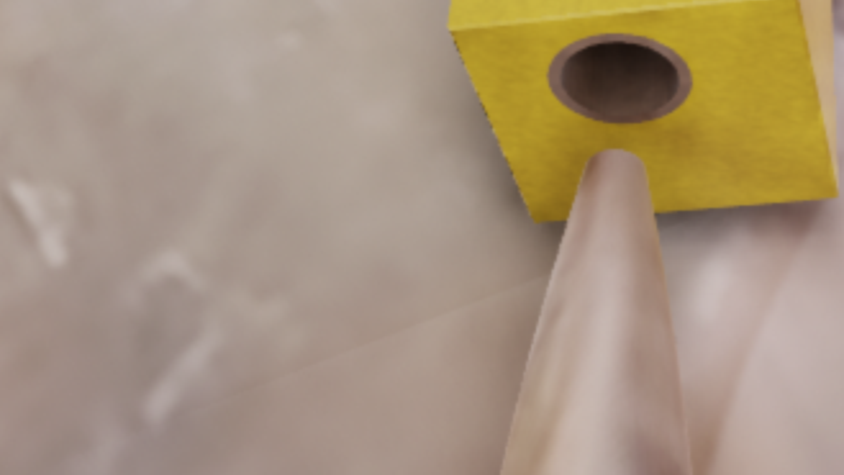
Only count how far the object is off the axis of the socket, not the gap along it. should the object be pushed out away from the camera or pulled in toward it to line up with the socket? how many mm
pulled in toward the camera, 10 mm

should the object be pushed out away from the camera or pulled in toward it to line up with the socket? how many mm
pulled in toward the camera, 10 mm

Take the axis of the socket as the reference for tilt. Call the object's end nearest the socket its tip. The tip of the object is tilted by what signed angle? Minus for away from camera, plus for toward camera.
-9°

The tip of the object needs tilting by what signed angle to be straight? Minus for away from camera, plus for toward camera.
+9°

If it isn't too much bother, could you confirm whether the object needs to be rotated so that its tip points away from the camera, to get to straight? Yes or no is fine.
No
